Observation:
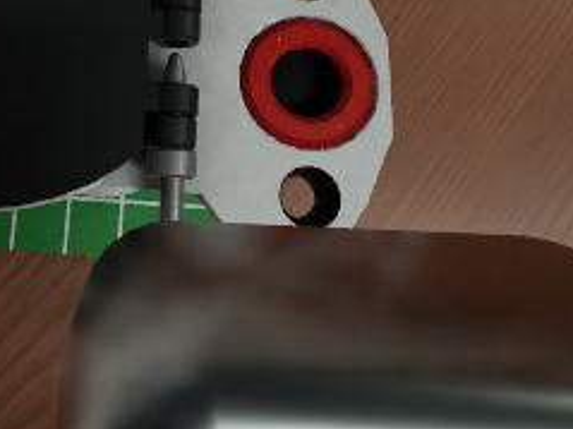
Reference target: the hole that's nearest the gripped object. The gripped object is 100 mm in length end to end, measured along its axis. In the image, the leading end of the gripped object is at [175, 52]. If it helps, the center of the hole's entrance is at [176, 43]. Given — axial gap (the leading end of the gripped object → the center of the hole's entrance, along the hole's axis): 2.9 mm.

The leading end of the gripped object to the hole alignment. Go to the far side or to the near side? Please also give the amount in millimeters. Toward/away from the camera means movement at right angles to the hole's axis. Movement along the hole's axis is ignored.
Hard to tell from this view: probably between 4 mm to the near side and 7 mm to the far side. A closer look or another angle would help.
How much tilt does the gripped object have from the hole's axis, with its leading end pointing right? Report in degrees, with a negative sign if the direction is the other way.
-1
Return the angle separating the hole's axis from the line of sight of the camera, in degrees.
75°
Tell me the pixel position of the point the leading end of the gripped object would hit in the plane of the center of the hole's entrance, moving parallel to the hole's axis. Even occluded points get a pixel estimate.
[175, 41]
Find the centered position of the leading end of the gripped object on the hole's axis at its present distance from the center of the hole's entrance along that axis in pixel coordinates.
[175, 53]
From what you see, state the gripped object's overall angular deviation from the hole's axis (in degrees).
1°
